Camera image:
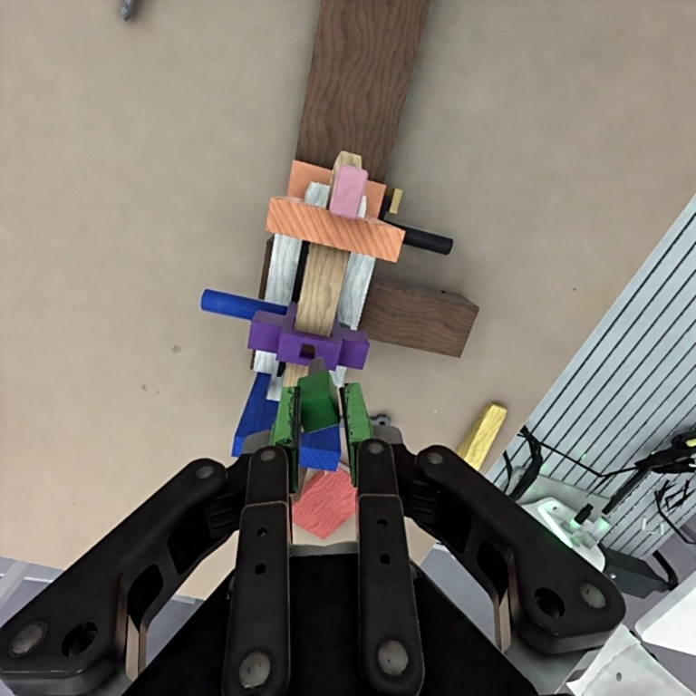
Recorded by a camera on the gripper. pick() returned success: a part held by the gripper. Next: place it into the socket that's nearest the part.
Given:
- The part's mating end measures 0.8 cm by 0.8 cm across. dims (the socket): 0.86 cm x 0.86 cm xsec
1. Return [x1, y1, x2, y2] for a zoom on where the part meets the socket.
[250, 320, 350, 420]
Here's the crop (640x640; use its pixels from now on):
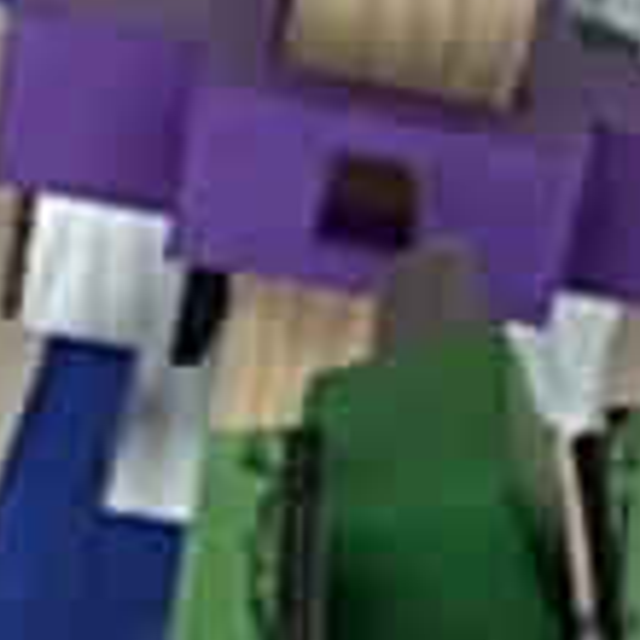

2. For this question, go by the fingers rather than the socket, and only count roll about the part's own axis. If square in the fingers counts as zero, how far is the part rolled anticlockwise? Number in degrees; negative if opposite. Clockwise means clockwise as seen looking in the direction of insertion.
17

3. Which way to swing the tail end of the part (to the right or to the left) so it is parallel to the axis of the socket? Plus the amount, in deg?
0°

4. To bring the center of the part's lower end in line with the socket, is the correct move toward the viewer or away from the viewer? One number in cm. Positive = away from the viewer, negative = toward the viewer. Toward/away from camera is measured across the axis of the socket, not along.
0.20

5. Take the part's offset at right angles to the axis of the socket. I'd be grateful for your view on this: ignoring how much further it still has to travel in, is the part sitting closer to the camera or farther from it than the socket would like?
closer

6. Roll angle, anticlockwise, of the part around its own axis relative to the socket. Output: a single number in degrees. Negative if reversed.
30
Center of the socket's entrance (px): (375, 209)
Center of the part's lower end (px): (437, 271)
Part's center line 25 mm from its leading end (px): (435, 412)
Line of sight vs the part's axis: 25°
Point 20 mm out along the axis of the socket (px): (367, 305)
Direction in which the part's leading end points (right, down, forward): [-0.07, -0.38, 0.92]
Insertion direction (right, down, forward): [-0.06, -0.39, 0.92]
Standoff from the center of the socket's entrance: 1.69 cm
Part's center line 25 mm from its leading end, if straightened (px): (434, 414)
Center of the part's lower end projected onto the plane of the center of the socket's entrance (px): (439, 192)
